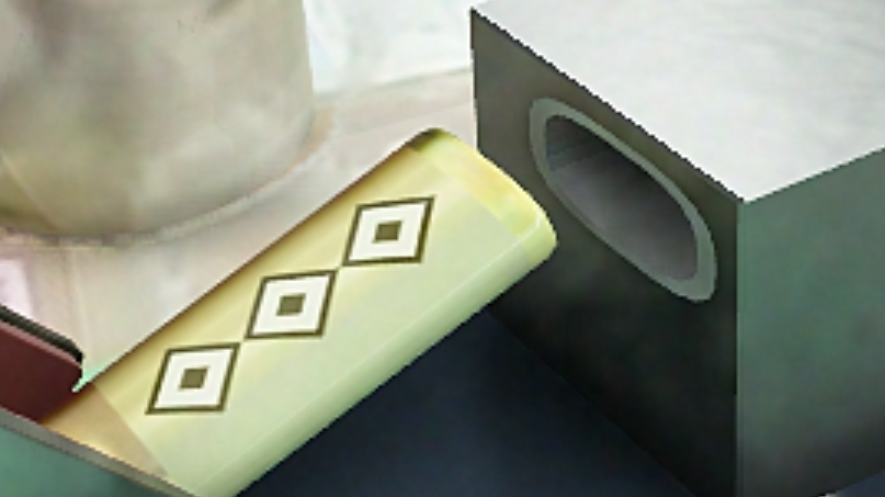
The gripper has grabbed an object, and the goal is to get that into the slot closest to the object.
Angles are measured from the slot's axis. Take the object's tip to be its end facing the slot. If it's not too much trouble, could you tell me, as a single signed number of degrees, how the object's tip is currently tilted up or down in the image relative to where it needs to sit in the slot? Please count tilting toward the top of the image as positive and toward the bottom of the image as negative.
+15.8°
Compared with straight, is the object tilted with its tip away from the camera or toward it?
It's tilted with its tip toward the camera.
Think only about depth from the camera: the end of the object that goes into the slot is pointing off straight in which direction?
Toward the camera
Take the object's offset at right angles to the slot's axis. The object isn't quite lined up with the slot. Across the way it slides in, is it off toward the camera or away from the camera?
away
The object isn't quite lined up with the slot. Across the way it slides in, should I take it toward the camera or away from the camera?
toward
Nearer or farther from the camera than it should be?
farther
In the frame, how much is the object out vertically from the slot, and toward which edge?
5.9 mm, toward the top edge
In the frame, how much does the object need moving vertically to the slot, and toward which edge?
5.9 mm, toward the bottom edge
